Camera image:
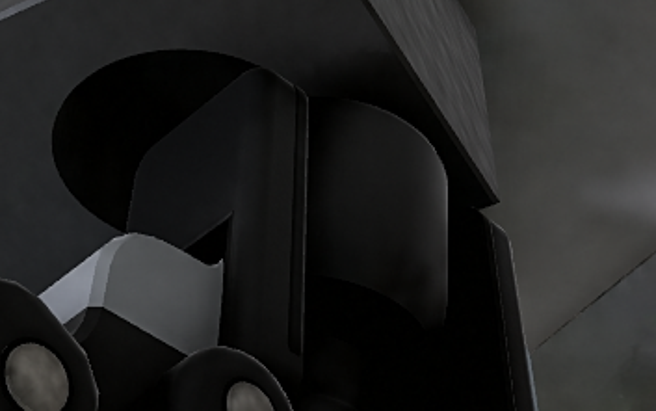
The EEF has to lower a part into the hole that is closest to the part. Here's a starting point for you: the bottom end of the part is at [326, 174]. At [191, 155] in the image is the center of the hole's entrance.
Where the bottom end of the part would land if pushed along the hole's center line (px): [326, 156]
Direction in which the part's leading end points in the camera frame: [0.10, -0.65, 0.75]

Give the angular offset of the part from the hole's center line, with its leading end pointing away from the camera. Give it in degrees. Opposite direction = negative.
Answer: -4.7

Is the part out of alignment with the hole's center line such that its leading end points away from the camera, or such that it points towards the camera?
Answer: Towards
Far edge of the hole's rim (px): [189, 248]
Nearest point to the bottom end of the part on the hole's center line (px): [188, 173]
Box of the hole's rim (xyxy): [51, 49, 330, 248]

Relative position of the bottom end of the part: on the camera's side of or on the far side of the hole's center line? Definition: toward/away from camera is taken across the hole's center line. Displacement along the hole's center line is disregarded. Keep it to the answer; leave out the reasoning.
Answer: Camera's side

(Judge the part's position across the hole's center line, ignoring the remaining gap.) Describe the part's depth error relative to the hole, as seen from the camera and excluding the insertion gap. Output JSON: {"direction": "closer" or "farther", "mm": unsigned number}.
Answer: {"direction": "closer", "mm": 1.3}

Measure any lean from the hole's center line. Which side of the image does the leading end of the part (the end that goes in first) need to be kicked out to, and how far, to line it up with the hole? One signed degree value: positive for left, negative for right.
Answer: 3.8°

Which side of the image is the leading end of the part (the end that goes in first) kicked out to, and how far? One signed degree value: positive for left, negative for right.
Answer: -3.8°
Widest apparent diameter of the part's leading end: 241 px
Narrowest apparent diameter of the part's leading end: 155 px
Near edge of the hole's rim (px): [193, 49]
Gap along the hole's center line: 2.8 mm
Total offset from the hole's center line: 15.8 mm
